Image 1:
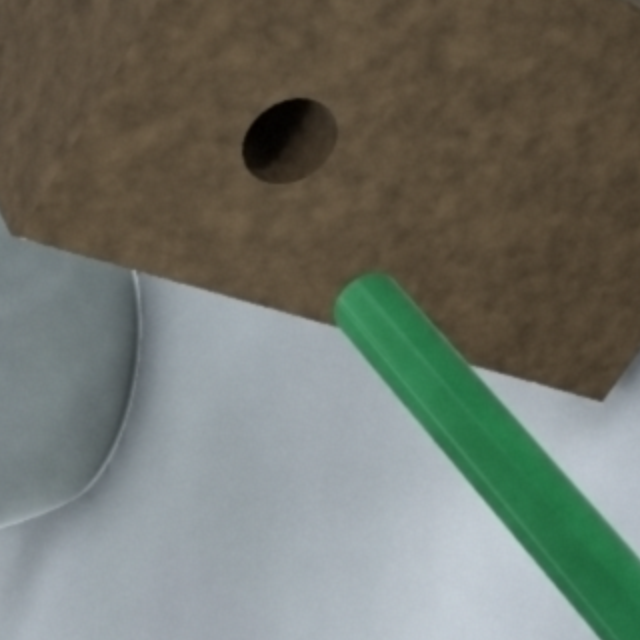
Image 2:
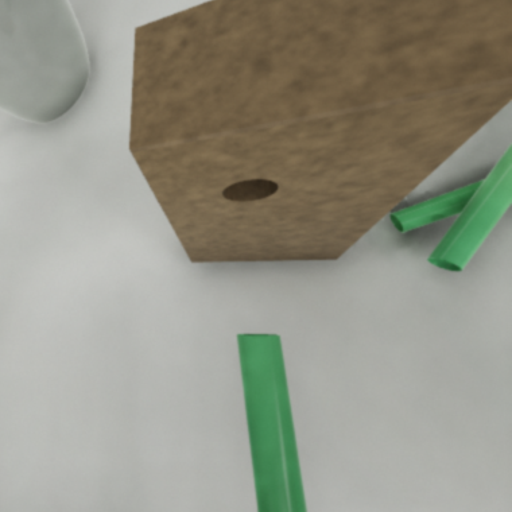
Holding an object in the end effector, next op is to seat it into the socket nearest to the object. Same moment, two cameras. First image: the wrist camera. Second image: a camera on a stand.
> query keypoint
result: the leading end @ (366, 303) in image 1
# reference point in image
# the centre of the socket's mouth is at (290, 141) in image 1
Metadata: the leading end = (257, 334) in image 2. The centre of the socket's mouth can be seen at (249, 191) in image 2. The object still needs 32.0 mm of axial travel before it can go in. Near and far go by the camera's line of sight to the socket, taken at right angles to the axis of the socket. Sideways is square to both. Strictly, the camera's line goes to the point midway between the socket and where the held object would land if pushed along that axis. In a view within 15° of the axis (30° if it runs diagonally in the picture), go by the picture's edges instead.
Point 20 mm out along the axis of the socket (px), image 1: (360, 242)
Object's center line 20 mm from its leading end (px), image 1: (466, 420)
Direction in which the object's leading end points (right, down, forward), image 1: [-0.55, -0.56, 0.62]
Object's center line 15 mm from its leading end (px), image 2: (269, 423)
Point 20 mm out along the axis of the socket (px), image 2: (255, 276)
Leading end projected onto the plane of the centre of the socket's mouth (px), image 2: (246, 181)
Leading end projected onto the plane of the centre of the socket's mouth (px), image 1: (252, 133)
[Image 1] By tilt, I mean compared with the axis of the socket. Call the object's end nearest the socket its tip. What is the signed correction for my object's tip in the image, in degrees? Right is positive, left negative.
5°
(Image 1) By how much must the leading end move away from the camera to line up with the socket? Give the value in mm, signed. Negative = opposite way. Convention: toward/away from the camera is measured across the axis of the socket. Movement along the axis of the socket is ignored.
+3.9
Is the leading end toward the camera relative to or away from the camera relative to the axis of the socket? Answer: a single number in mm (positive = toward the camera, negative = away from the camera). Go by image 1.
+3.9
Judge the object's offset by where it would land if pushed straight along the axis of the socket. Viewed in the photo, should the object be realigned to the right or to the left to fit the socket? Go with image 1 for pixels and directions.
Right
